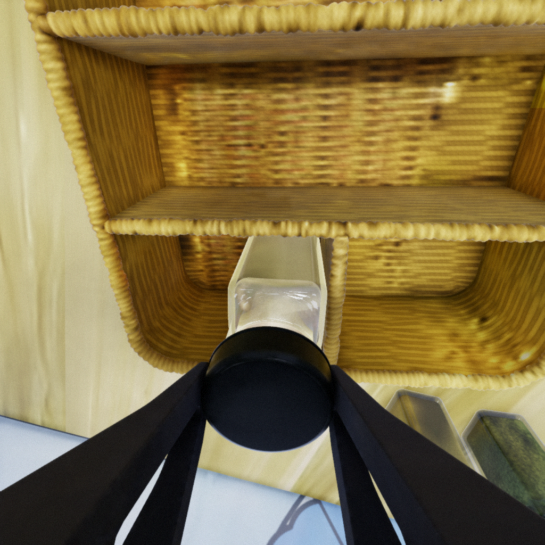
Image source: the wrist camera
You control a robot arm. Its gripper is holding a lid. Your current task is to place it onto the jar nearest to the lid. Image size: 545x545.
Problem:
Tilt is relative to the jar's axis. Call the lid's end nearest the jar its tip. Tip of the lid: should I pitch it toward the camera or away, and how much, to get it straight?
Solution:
Toward, 4°
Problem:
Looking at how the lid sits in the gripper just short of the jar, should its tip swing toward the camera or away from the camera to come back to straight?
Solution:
Its tip should swing 4° toward the camera.
